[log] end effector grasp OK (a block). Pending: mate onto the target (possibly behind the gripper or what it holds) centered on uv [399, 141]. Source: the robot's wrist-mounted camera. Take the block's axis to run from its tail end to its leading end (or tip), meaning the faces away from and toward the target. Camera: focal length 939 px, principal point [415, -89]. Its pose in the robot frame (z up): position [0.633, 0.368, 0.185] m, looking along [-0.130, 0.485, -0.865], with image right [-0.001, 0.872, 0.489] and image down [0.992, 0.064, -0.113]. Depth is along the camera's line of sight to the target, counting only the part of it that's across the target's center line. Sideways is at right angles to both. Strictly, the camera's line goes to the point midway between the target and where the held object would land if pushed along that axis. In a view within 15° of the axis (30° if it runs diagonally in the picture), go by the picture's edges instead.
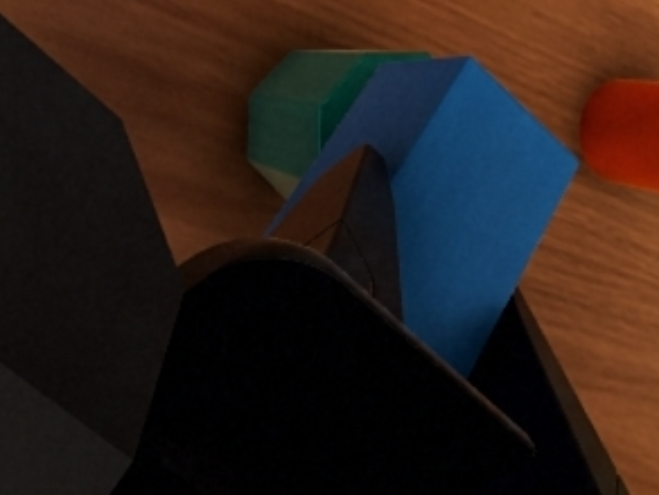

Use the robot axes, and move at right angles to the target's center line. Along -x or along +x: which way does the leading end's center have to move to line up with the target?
-x

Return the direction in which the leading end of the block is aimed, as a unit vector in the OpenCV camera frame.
[-0.52, 0.17, 0.83]

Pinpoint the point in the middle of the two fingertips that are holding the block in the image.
[405, 223]

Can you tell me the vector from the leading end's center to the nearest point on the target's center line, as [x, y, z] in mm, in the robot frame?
[-15.2, 19.9, 0.0]

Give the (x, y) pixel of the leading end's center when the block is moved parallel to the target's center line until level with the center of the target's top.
[306, 229]

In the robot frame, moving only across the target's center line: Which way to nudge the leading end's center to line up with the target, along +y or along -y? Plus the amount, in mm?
+y, 19.9 mm

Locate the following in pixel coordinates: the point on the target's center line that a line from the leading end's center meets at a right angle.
[442, 150]

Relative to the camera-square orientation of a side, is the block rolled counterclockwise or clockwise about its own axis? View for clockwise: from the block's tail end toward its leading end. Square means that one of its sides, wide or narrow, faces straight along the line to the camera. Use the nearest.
Clockwise

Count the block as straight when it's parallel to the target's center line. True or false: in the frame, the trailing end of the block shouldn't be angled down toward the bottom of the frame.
False

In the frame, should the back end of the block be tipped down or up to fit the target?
down

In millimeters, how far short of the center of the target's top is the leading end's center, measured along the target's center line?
16.9 mm

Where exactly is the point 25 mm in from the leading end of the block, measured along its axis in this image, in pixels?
[420, 268]

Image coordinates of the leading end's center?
[344, 247]

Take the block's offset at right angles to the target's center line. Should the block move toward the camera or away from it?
away

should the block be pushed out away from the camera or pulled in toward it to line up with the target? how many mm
pushed out away from the camera, 13.7 mm

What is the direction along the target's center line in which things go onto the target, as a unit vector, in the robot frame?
[0.00, 0.00, -1.00]
